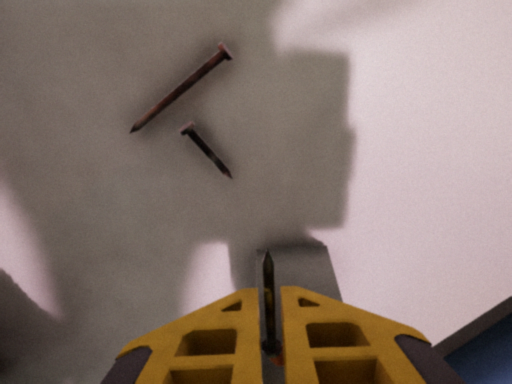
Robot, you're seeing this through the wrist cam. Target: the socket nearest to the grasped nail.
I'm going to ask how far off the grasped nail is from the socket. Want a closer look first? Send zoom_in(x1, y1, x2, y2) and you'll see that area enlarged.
zoom_in(220, 224, 380, 384)
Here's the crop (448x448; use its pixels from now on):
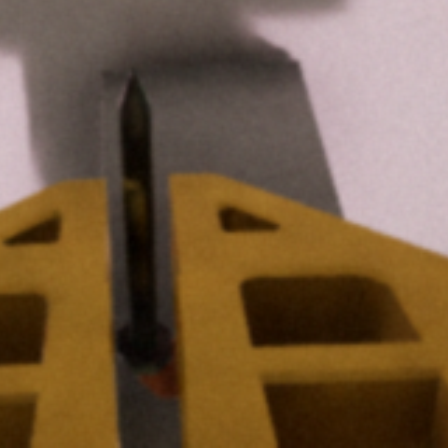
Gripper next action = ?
Swing the grasped nail's back end 4° toward the viewer, pivoting on its leading end. Move the grasped nail 2.7 mm to the right and 1.9 mm away from the viewer. Then slide it straight in.
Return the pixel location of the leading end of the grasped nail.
(144,351)
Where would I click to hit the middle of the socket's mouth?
(171,367)
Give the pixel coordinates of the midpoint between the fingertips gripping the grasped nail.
(139,207)
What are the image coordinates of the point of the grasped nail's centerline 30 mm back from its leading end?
(134,113)
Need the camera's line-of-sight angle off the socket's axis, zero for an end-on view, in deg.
35°
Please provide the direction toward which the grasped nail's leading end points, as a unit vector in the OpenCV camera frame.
[0.05, 0.90, 0.44]
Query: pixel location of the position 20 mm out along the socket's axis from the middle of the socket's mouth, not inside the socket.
(164,236)
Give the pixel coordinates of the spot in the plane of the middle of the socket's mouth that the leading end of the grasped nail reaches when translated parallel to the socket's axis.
(147,385)
